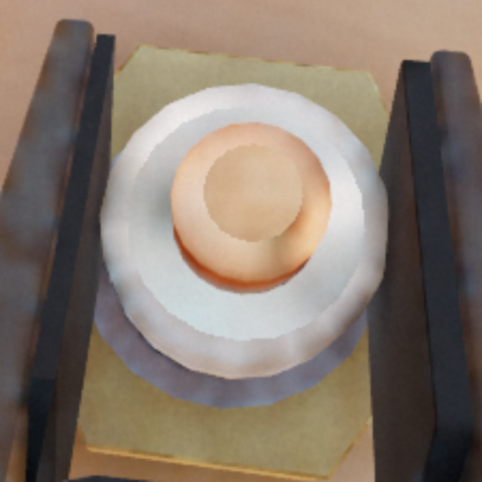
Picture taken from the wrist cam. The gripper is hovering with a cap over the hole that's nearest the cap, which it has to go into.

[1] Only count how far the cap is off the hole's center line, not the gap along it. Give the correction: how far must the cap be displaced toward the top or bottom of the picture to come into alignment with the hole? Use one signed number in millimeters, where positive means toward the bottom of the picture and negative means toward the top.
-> -2.6 mm
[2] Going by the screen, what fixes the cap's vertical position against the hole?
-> Bring it higher
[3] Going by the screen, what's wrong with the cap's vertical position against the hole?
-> It's low
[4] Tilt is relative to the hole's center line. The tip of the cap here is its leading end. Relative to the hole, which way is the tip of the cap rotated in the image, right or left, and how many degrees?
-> Right, 2 degrees
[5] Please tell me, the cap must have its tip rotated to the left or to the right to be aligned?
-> To the left.
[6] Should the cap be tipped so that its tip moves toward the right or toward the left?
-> Its tip should move toward the left.
